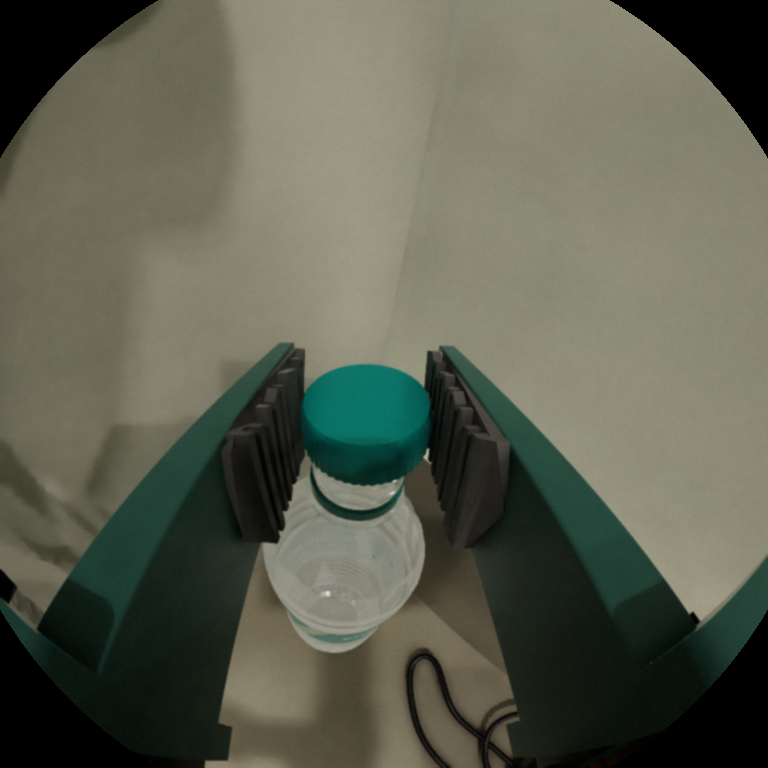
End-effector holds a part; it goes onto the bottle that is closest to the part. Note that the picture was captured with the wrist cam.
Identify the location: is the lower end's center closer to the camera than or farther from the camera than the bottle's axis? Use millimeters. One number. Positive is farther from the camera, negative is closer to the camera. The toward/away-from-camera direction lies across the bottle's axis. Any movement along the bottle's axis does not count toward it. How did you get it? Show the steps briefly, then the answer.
Lower end at [366, 434], bottle at [361, 450]
Gap along the axis ≈ 11.1 mm
Pushed straight on, it lands at [361, 462]
Its miss has a component of 11.9 px closer to the camera
Scale that way ≈ 2.62 px/mm
Offset = 11.9 / 2.62 = 4.5 mm
=> -4.5
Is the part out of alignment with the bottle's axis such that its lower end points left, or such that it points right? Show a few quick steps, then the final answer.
Lower end at [366, 434]
10 mm back along its center line: [366, 404]
If it were straight, that would be at [371, 405]
The difference has a component of 5.2 px left
At about 4.27 px/mm, that's 5.2 / 4.27 = 1.2 mm
Its back end leans asin(1.2 / 10) = 7° that way, so its lower end points right
=> right
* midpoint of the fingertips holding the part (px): [365, 388]
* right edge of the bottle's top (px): [409, 458]
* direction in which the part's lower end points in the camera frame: [-0.04, 0.81, 0.59]
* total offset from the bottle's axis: 4.6 mm
